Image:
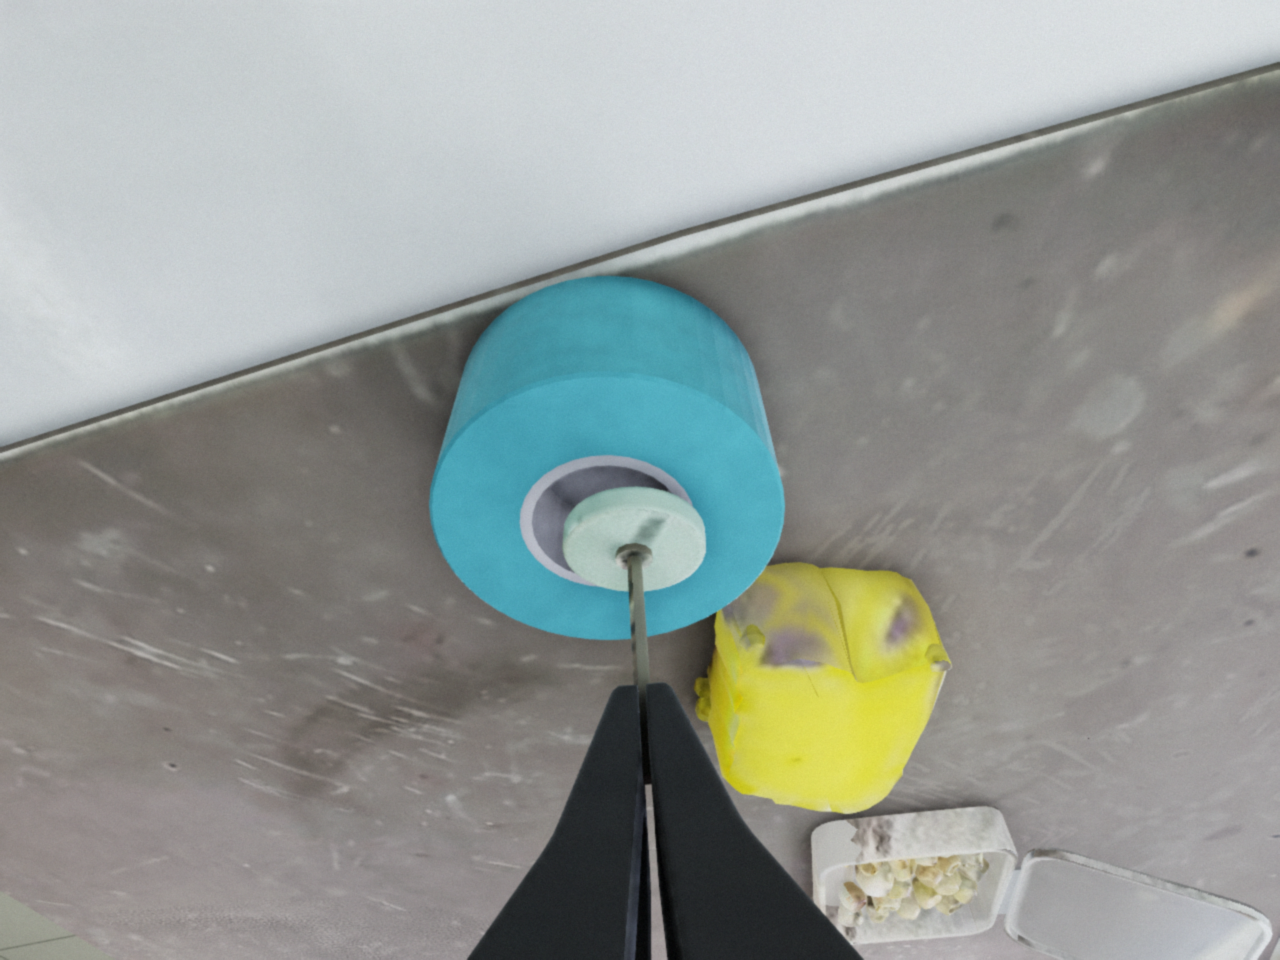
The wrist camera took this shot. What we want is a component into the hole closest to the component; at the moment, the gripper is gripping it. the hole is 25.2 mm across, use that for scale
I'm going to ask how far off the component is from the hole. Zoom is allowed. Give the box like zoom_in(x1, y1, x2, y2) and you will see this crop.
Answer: zoom_in(510, 380, 840, 710)
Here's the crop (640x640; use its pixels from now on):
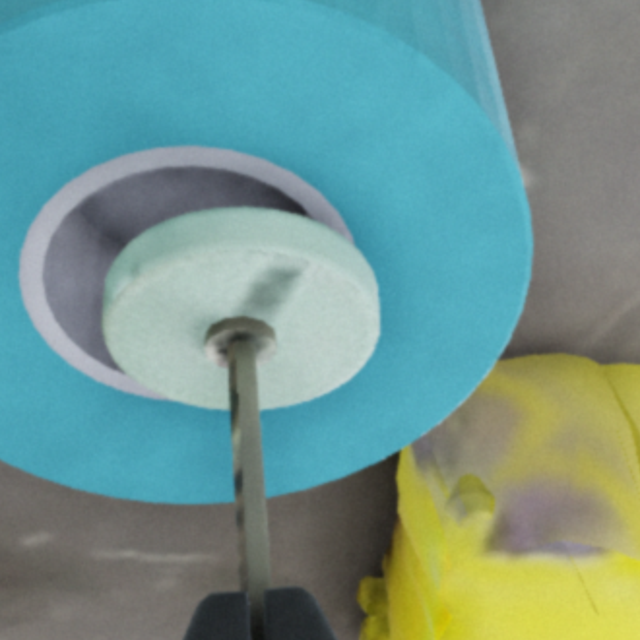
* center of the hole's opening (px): (190, 282)
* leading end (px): (241, 290)
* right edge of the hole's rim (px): (337, 282)
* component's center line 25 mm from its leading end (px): (240, 561)
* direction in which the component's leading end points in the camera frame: [0.00, -0.76, 0.65]
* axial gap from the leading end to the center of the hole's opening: 3 mm
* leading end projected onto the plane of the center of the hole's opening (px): (240, 269)
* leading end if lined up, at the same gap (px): (189, 304)
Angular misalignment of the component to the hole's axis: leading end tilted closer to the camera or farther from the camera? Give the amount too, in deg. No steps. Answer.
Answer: closer, 11°
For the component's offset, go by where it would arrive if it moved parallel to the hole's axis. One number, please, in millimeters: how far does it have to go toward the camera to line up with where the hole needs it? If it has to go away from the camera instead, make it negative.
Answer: -2 mm
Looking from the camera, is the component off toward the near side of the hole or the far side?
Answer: Near side
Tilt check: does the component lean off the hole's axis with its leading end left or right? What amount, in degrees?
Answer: right, 1°
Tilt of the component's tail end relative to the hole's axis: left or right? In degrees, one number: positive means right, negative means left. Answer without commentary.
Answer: -1
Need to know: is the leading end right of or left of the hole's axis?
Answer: right
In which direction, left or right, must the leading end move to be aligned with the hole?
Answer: left
